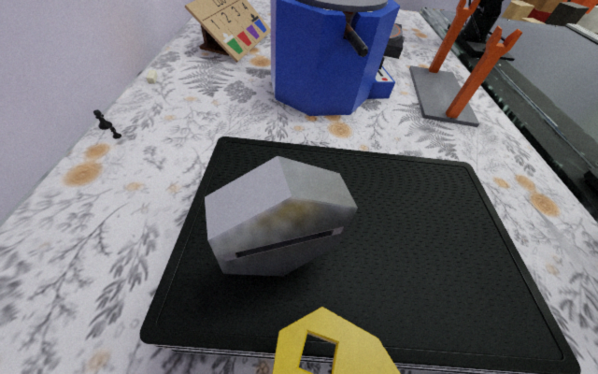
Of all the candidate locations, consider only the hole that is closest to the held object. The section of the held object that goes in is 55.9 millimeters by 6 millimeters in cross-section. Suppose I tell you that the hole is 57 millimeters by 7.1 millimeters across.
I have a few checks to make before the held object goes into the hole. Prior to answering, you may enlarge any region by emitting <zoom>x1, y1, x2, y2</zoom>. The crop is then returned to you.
<zoom>160, 154, 380, 374</zoom>
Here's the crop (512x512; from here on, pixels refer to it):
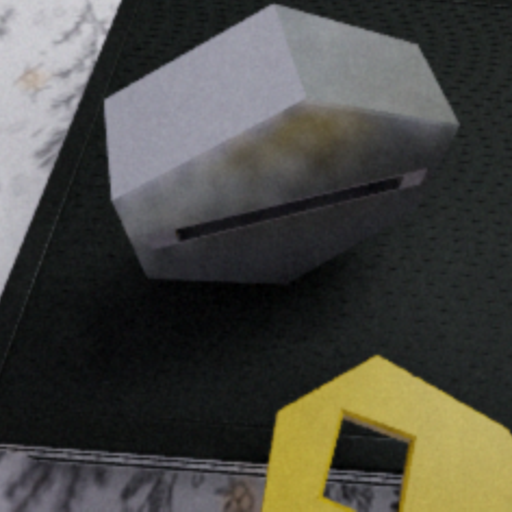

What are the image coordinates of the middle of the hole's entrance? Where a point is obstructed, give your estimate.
(295, 207)

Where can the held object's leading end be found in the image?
(328, 385)

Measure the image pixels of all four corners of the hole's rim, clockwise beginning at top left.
(174, 229), (404, 174), (399, 188), (178, 242)

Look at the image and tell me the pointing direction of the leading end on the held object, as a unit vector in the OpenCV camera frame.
[-0.46, -0.67, 0.58]

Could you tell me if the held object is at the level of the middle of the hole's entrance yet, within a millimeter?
No

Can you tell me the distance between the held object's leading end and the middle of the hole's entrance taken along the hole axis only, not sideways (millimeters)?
36.5

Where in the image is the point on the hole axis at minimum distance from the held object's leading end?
(340, 366)

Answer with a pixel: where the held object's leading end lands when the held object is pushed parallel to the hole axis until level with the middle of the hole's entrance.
(288, 238)

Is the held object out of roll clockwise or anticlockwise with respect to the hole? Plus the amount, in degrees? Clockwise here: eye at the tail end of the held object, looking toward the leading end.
1.5° anticlockwise

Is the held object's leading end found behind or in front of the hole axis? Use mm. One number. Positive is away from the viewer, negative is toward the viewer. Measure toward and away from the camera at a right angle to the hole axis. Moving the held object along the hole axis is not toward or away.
18.6

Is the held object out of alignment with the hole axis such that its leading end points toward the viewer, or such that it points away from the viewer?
Away

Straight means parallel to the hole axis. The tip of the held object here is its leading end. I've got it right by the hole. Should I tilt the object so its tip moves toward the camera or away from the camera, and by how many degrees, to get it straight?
Tip toward the camera, 3.1°

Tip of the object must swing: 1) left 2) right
2

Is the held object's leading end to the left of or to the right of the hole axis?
Left

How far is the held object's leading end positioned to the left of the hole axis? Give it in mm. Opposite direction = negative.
3.7
